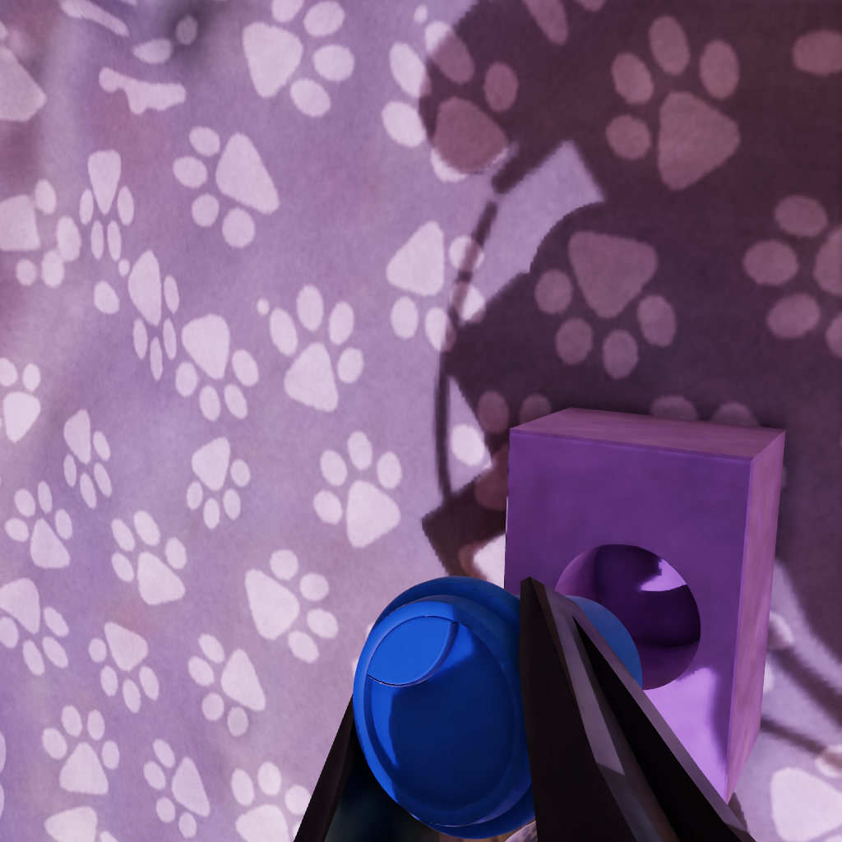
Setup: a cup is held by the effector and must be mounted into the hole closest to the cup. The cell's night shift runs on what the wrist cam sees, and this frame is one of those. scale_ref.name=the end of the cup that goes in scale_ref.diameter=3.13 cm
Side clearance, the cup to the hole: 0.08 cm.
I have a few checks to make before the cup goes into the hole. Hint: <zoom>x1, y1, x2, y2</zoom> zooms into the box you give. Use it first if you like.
<zoom>310, 402, 750, 842</zoom>
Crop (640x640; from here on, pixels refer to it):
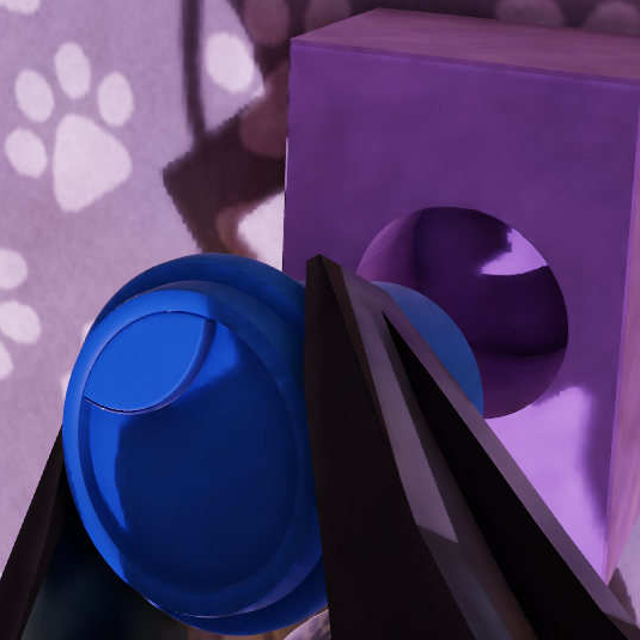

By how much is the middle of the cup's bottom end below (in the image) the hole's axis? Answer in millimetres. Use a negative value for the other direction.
-1

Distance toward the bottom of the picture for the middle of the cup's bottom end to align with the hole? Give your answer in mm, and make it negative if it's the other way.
1

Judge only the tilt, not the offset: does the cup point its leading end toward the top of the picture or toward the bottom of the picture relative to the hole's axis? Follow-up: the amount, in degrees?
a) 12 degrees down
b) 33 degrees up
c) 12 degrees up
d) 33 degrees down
a

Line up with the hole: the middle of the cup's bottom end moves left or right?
left

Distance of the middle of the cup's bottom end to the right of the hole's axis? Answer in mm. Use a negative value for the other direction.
2

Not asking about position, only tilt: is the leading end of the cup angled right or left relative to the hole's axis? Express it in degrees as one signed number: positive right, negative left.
8

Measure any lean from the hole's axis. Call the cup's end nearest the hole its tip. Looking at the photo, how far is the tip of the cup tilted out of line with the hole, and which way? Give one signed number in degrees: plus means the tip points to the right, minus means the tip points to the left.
8°

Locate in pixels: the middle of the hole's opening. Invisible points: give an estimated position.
[456, 313]

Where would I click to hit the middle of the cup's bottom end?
[388, 388]

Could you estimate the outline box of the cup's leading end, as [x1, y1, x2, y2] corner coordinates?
[297, 281, 488, 498]

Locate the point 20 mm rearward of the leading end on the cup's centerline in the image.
[306, 412]

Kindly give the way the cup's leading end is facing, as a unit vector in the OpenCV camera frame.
[0.61, 0.07, 0.79]

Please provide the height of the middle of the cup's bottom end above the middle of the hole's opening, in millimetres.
33

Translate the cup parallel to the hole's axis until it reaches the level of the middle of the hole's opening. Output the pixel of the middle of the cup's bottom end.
[467, 307]
